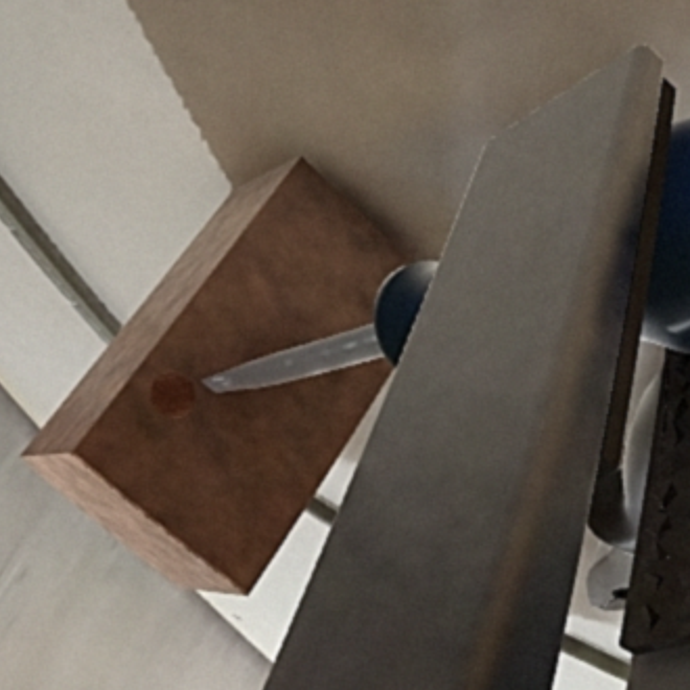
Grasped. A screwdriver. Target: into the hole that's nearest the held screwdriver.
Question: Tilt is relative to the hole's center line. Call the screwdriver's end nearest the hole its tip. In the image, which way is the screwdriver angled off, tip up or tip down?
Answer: Tip down
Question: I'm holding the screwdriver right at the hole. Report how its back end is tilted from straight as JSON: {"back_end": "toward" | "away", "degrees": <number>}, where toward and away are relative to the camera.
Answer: {"back_end": "away", "degrees": 2}
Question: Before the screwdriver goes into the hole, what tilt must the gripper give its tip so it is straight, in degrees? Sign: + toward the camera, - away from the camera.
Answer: -2°
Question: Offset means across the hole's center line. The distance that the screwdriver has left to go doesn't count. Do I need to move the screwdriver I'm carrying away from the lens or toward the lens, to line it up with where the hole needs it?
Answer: I need to move it toward the lens.
